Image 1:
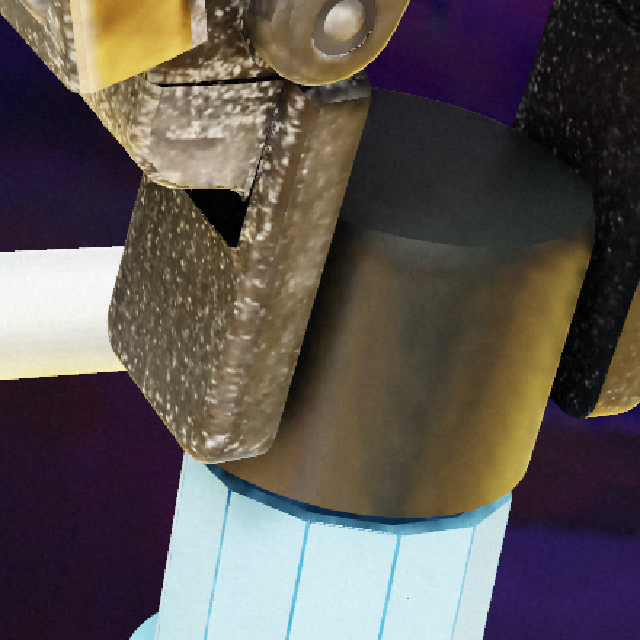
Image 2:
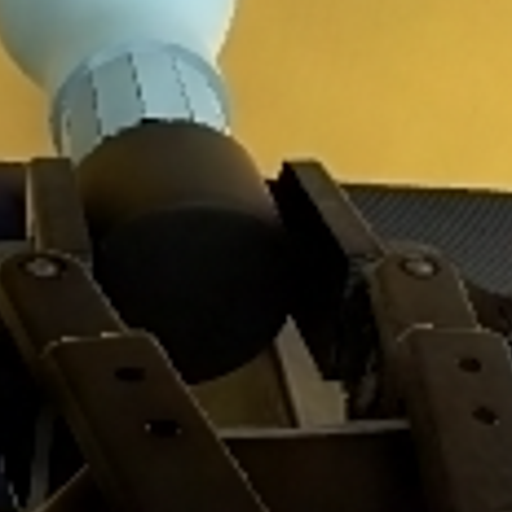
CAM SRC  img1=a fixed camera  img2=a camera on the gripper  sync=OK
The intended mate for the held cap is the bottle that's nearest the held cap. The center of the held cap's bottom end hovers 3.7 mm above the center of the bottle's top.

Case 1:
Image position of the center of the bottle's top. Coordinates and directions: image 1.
(348, 453)
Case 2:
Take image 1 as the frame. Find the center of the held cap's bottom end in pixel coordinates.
(339, 411)
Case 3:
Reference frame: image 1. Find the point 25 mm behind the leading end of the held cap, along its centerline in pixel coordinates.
(394, 176)
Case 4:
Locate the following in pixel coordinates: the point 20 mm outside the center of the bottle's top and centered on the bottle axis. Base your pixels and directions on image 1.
(384, 261)
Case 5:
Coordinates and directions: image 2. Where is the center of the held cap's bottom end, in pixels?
(162, 213)
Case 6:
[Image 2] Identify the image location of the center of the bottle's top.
(157, 194)
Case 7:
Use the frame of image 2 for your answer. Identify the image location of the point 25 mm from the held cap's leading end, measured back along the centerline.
(185, 295)
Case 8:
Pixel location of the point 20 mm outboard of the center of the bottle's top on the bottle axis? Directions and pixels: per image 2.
(172, 263)
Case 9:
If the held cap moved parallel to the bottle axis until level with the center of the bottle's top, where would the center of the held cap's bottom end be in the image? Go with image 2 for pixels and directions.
(160, 201)
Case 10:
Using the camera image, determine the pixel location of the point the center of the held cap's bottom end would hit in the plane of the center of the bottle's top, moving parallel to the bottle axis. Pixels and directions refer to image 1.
(333, 446)
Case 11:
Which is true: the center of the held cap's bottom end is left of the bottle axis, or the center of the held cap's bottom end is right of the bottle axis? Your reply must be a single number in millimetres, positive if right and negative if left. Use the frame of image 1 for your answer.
-1.6
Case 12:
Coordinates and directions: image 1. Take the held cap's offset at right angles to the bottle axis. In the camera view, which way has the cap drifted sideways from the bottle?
To the left
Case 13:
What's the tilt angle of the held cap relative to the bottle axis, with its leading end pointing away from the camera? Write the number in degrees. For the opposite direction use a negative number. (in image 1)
3.9
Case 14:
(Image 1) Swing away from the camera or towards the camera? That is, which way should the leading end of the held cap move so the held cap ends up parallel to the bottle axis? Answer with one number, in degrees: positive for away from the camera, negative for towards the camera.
-3.9
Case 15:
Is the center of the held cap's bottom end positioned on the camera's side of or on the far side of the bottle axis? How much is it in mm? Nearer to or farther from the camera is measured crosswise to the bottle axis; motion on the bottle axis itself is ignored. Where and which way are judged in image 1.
Far side, 0.9 mm
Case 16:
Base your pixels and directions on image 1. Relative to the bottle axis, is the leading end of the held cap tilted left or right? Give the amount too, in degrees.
Left, 2.5°
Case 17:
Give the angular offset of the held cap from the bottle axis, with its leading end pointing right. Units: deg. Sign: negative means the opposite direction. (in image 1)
-2.5
